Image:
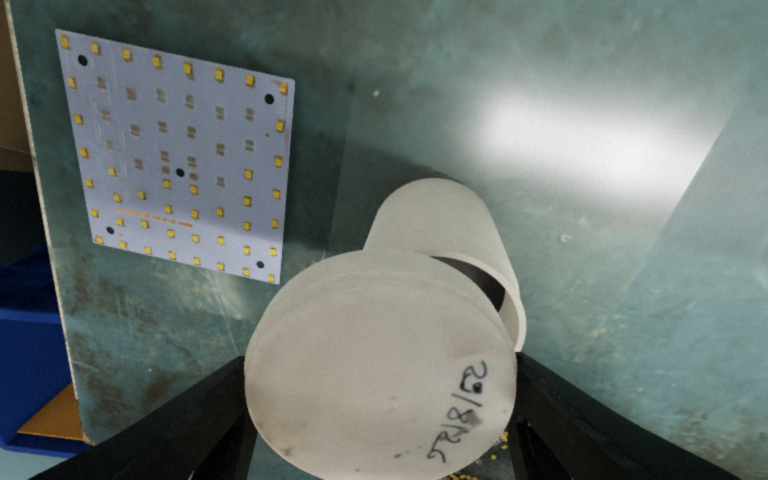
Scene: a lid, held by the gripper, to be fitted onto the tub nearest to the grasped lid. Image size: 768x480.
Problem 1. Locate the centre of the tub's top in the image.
(432, 330)
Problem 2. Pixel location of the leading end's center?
(381, 355)
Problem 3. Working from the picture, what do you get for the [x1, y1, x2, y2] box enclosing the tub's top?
[345, 249, 525, 396]
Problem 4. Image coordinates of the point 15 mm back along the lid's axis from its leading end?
(380, 403)
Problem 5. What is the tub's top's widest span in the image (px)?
182 px
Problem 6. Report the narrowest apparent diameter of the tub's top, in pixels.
146 px
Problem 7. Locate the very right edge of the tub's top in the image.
(525, 340)
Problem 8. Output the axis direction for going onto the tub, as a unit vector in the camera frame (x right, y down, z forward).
[0.12, -0.43, 0.90]
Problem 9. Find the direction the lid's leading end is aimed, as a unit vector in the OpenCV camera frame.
[0.00, -0.42, 0.91]
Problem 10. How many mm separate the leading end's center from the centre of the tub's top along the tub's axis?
15.7 mm
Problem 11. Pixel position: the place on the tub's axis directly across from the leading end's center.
(432, 369)
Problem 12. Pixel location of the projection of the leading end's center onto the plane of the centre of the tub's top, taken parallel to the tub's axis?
(387, 318)
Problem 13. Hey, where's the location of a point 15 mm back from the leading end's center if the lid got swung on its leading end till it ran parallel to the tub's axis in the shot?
(372, 403)
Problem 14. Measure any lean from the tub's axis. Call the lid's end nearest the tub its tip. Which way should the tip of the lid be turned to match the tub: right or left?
Right
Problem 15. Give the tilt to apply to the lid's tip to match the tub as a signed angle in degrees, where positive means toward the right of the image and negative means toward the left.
+7°
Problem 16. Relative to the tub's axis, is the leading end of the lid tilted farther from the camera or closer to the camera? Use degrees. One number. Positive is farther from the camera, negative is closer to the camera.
+1
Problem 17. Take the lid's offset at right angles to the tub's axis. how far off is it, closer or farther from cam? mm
closer, 2.6 mm
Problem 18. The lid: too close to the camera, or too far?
Too close
